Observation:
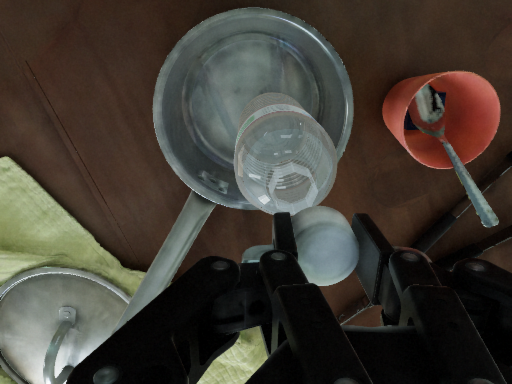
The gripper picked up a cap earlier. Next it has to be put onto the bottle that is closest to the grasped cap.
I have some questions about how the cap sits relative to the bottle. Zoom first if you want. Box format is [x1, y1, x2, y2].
[230, 140, 400, 310]
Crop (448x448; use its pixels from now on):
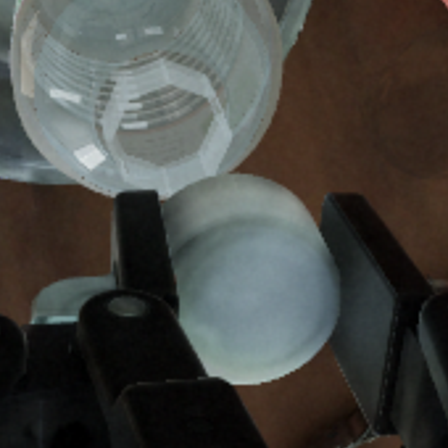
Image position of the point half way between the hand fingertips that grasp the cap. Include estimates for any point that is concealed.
(229, 244)
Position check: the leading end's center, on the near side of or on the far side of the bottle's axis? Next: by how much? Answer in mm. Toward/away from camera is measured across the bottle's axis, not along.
Far side, 10.5 mm
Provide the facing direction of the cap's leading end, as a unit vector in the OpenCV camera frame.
[-0.02, -0.34, 0.94]
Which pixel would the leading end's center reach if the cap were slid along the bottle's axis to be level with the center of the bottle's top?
(201, 180)
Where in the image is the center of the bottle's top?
(168, 138)
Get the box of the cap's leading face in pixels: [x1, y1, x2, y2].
[138, 172, 319, 335]
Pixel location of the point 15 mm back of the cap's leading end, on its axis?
(245, 300)
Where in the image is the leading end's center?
(229, 256)
